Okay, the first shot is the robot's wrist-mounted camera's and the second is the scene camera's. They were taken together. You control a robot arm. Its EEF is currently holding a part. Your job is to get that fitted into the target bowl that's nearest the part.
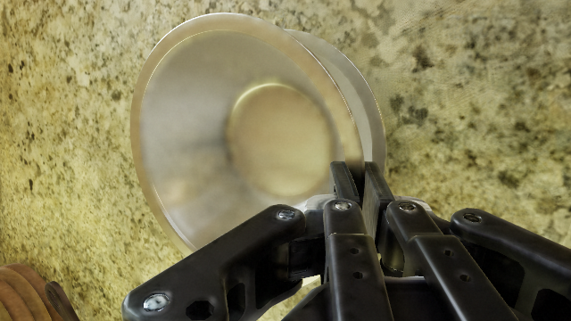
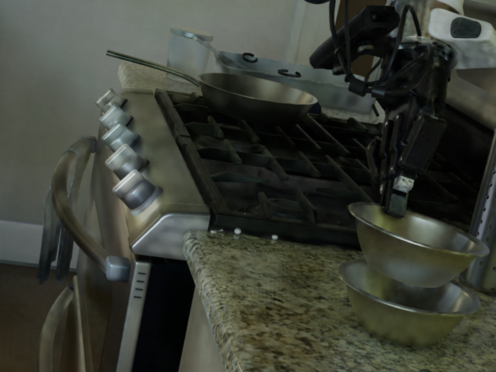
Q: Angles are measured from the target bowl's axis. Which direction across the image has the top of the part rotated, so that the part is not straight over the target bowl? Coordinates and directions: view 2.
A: Right

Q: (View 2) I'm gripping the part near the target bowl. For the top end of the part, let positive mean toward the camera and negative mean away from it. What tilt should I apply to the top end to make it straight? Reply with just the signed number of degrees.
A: 2.9

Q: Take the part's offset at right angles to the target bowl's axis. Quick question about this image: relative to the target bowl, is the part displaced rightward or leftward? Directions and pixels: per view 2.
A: It's displaced leftward.

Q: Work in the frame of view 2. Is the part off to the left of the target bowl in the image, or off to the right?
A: It's off to the left.

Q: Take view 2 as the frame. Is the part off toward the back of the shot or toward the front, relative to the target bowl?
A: Toward the back
